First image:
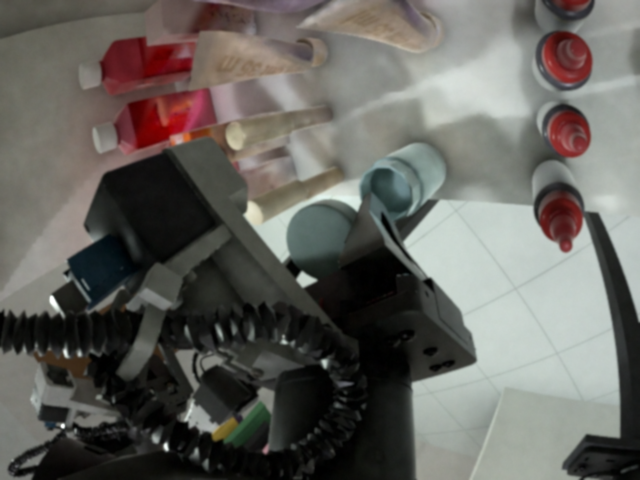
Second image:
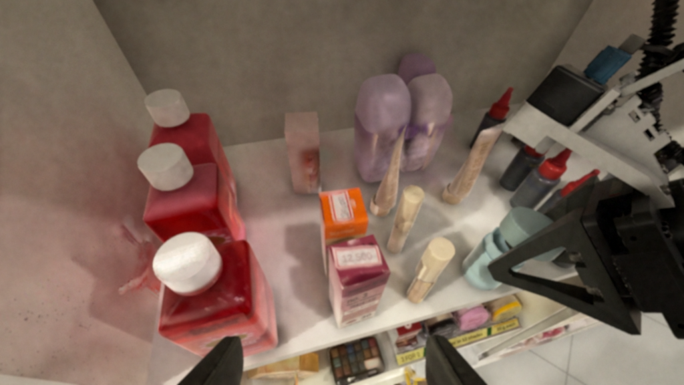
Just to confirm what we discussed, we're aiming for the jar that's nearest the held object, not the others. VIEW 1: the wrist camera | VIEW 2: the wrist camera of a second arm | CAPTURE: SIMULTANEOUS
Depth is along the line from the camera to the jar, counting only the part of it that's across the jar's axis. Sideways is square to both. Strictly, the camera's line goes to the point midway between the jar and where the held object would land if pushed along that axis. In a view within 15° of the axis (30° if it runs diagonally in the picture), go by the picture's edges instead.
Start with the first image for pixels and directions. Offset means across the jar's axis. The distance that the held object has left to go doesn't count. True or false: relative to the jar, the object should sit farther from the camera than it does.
False

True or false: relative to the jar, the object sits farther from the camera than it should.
True

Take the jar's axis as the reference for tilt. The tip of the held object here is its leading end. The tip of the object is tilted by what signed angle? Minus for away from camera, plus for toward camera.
-16°

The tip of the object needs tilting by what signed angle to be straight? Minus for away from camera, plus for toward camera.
+16°

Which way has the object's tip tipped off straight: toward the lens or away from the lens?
Away from the lens, by 16°.

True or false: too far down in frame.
True

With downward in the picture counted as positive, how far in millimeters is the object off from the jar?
+1.5 mm

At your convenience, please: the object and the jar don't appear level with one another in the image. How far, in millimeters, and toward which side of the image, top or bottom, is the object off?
Toward the bottom, 1.5 mm
